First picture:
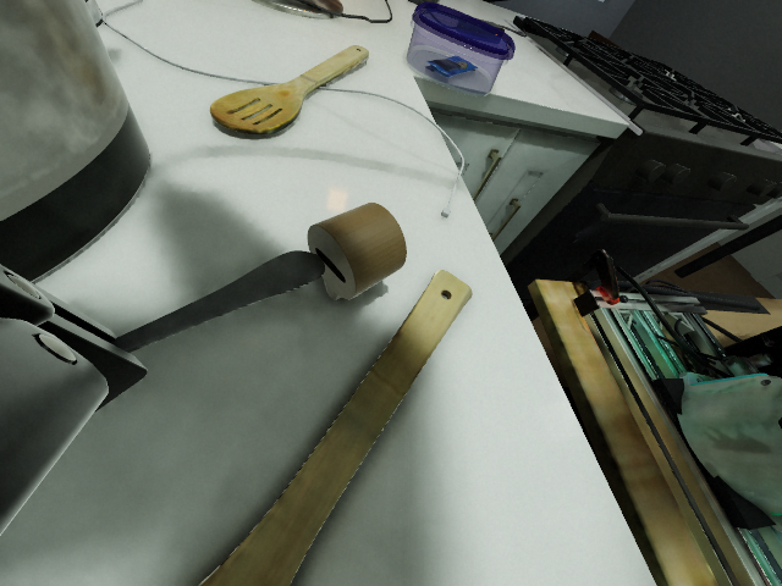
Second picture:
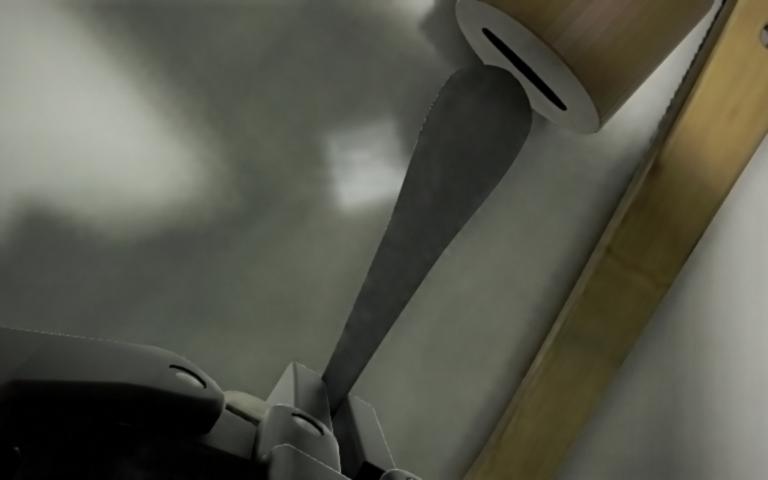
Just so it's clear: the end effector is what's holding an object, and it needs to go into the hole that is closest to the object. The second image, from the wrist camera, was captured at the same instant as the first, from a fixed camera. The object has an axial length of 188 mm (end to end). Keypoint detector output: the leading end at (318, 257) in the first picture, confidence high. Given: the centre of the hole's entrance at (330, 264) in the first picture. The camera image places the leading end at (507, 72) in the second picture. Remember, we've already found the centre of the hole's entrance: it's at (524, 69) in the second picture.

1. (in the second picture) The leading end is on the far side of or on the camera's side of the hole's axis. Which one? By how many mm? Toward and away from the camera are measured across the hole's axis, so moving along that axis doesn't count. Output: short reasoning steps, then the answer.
The second picture: leading end at (507, 72), hole at (524, 69)
The first picture: leading end at (318, 257), hole at (330, 264)
Let g be the gap along the axis, d the offset away from the second picture's camera, and s the offset to the right in the second picture
s ≈ -2.5 mm
In the second picture it looks 3.0 mm out along the axis: 0.96 g + 0.29 d = 3.0
In the first picture it looks -6.0 mm across the axis (down is positive): 0.64 d + 0.77 s = -6.0
Solving: g = 5.0 mm, d = -6.4 mm
Final answer: Camera's side, 6.4 mm
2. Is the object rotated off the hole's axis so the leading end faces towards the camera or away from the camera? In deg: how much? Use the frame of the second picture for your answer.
Away, 14°
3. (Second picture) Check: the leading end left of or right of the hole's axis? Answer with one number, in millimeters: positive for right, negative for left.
-2.5
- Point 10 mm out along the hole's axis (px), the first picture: (314, 272)
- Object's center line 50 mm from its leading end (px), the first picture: (223, 302)
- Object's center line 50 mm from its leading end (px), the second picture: (402, 262)
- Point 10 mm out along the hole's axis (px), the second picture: (495, 101)
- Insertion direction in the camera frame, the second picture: [0.68, -0.73, 0.00]
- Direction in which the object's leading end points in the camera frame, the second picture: [0.48, -0.85, 0.24]
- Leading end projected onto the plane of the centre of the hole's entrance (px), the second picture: (522, 55)
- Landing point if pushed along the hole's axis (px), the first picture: (326, 253)
